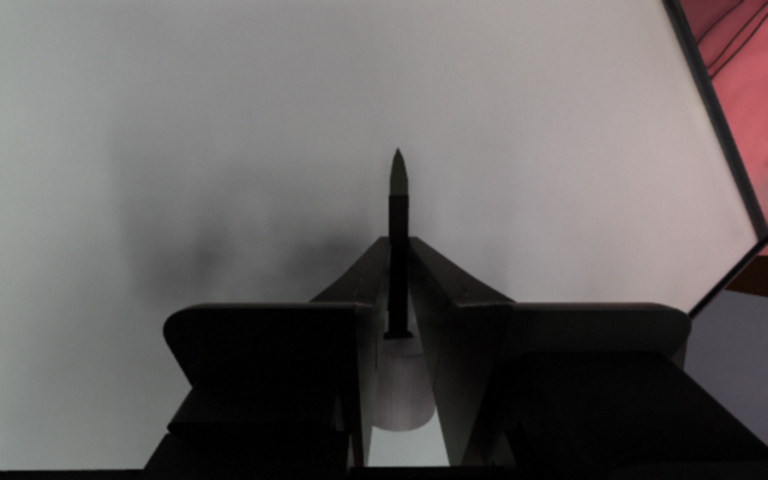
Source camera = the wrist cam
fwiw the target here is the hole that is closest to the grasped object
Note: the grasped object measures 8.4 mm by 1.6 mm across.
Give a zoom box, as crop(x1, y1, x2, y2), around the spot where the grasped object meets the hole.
crop(320, 260, 440, 380)
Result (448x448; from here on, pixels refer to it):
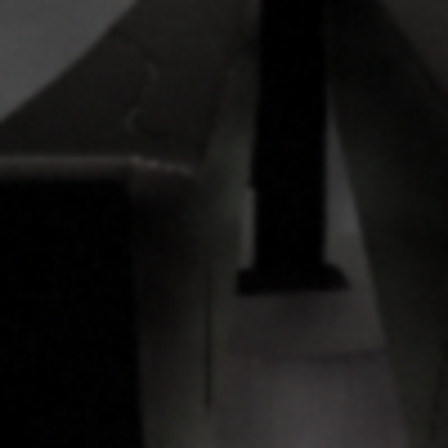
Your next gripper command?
Roll the grasped object 18° anticlockwise, as seen from its back end. Then slide it straight in.
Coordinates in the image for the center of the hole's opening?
(287, 278)
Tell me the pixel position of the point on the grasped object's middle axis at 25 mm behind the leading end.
(290, 62)
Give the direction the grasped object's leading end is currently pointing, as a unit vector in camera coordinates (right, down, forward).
[-0.01, 1.00, 0.07]
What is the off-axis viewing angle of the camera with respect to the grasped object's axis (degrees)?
66°
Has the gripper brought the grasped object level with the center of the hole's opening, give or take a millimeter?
yes
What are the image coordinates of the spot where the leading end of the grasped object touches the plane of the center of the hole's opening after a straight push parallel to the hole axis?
(288, 279)
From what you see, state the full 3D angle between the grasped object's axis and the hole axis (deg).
1°
